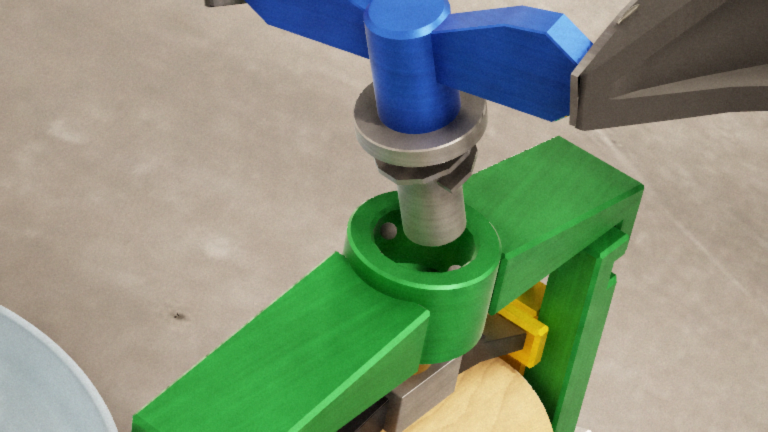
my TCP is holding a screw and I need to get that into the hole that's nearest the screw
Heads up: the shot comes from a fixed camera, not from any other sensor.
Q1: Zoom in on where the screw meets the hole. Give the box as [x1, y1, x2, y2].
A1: [260, 30, 570, 340]
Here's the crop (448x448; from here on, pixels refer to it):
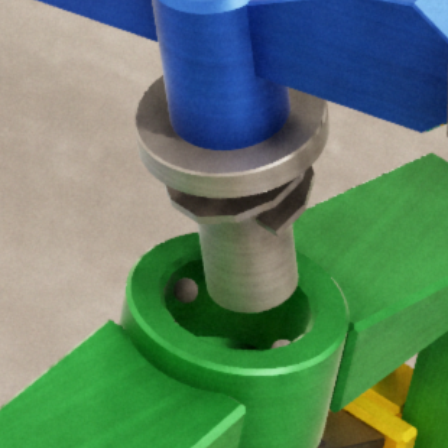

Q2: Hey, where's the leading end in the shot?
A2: (253, 289)

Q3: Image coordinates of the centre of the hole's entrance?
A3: (238, 298)

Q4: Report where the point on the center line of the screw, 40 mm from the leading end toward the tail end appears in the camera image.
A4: (222, 49)

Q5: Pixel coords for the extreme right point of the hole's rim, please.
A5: (314, 313)

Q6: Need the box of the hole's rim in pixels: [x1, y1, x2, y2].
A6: [164, 251, 312, 346]

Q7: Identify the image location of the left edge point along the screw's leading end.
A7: (208, 287)

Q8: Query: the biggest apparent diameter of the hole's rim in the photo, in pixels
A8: 151 px

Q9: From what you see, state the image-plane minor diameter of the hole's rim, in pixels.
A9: 92 px

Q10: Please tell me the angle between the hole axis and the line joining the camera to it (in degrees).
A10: 52 deg

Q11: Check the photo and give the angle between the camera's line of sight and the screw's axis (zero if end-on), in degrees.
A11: 47 deg

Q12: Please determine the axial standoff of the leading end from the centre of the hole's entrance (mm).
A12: 4.1 mm

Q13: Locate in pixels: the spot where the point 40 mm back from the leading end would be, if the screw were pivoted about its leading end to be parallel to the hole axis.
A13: (305, 34)

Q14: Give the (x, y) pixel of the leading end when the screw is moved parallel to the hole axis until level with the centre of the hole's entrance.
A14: (248, 313)

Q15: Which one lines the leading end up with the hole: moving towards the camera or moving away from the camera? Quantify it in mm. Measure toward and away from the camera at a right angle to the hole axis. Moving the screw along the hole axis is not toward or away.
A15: Away, 2.7 mm

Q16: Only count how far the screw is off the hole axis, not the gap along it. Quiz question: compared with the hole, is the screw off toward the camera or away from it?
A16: Toward it

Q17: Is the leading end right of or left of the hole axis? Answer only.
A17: Right

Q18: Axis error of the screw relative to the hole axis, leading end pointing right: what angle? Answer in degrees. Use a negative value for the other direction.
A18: 14

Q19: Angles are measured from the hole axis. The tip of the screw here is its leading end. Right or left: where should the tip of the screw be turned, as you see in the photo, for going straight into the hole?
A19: left

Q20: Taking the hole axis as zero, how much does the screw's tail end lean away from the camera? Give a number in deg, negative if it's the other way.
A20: -7

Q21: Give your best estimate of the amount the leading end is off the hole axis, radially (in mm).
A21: 3.2 mm
